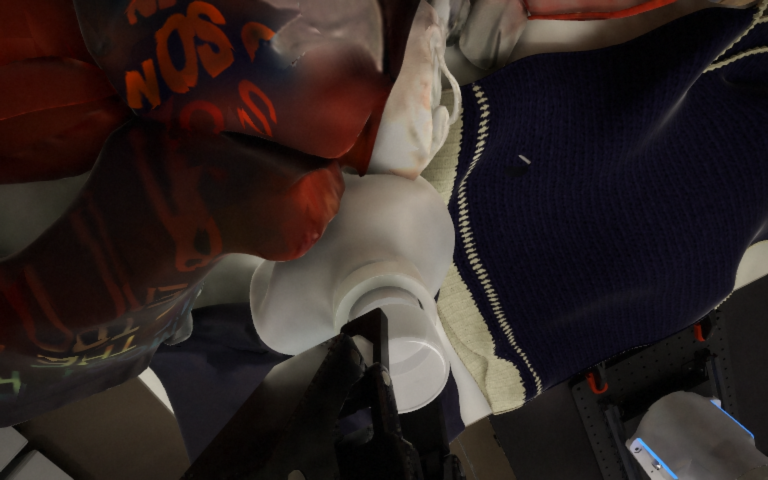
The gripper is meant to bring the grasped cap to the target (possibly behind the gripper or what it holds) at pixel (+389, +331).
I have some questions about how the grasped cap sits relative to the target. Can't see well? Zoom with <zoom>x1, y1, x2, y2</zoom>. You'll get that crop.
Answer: <zoom>290, 280, 450, 440</zoom>
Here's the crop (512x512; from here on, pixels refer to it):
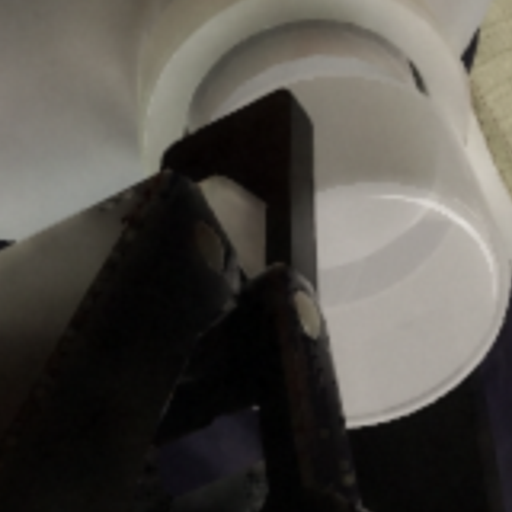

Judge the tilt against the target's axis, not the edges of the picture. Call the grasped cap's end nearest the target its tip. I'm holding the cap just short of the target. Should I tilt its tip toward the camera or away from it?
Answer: Away from the camera.

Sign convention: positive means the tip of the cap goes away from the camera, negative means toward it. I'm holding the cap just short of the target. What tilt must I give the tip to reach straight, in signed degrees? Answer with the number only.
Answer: 3
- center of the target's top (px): (318, 166)
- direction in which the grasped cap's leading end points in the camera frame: [-0.15, -0.35, 0.92]
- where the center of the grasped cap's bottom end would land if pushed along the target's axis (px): (318, 167)
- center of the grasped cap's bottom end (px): (326, 196)
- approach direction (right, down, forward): [-0.13, -0.31, 0.94]

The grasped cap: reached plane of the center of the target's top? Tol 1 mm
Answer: no
